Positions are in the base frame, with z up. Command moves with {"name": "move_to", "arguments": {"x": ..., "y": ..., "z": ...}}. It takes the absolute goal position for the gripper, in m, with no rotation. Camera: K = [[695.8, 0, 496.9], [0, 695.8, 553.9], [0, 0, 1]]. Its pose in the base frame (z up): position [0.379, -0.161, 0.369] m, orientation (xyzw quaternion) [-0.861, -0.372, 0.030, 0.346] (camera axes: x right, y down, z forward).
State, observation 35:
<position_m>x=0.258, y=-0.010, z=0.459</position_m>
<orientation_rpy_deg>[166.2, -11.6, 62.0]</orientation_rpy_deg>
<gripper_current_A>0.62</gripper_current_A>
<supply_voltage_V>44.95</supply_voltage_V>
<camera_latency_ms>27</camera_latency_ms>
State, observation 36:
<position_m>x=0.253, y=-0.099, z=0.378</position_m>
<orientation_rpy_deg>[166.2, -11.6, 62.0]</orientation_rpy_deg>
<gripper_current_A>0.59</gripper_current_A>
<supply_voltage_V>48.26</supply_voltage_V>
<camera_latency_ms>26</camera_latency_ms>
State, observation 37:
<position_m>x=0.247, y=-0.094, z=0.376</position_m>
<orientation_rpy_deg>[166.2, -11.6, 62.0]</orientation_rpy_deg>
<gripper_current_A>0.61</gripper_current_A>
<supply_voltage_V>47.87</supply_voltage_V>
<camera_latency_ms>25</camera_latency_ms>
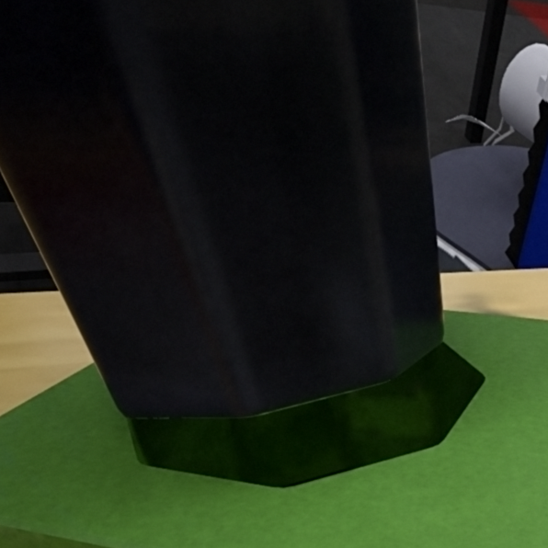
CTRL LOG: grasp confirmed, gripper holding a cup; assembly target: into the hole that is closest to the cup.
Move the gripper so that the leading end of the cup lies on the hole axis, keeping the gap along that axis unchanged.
{"name": "move_to", "arguments": {"x": 0.247, "y": -0.090, "z": 0.376}}
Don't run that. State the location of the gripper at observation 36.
x=0.253, y=-0.099, z=0.378
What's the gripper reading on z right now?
0.376
